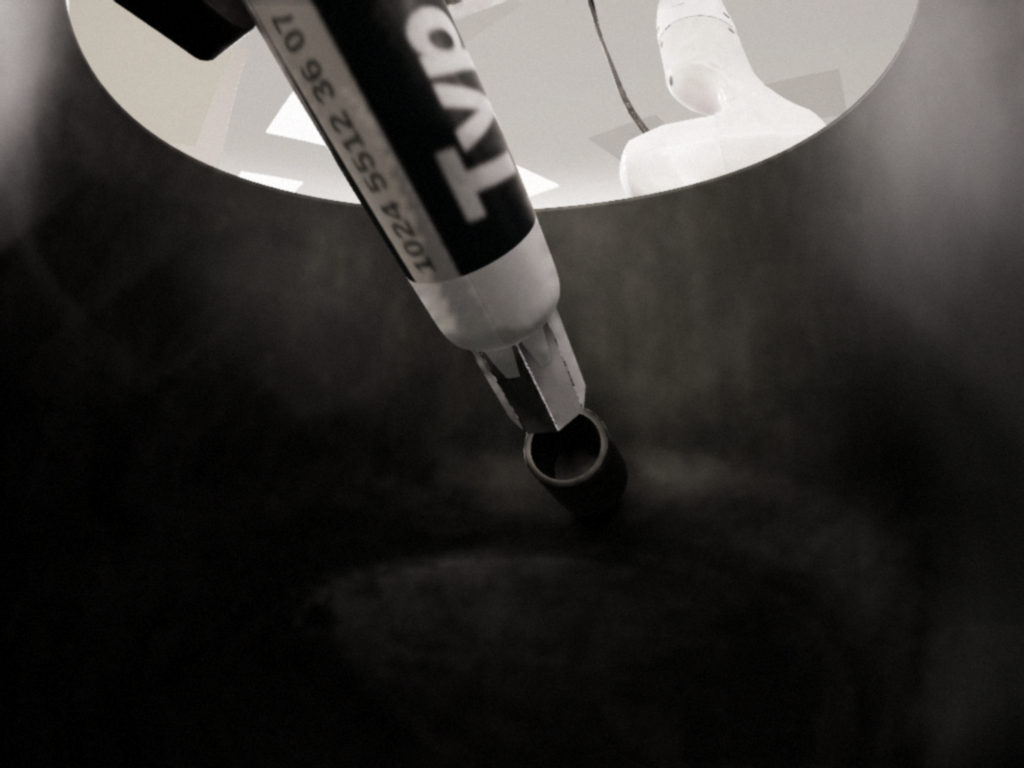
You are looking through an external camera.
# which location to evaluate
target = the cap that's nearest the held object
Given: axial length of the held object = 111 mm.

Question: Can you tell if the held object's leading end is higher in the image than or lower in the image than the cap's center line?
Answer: Higher
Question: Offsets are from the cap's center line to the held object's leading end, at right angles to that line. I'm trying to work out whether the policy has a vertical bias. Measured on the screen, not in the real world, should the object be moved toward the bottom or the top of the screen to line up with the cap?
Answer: Bottom
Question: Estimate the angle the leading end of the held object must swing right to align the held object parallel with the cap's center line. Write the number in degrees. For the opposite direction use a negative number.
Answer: -2
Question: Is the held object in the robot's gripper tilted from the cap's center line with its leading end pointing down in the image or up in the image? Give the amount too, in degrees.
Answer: Down, 16°
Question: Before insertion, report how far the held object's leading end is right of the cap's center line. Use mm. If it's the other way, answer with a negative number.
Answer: 0.3
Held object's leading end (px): (547, 401)
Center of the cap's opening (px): (565, 445)
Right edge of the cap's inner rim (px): (601, 440)
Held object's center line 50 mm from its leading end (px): (392, 89)
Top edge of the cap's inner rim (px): (563, 411)
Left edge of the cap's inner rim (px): (530, 449)
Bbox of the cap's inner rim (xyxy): [530, 411, 601, 480]
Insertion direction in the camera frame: [0.33, 0.43, 0.84]
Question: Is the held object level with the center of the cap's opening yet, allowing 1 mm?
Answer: No
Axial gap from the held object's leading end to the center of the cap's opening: 13.1 mm
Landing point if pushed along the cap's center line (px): (565, 429)
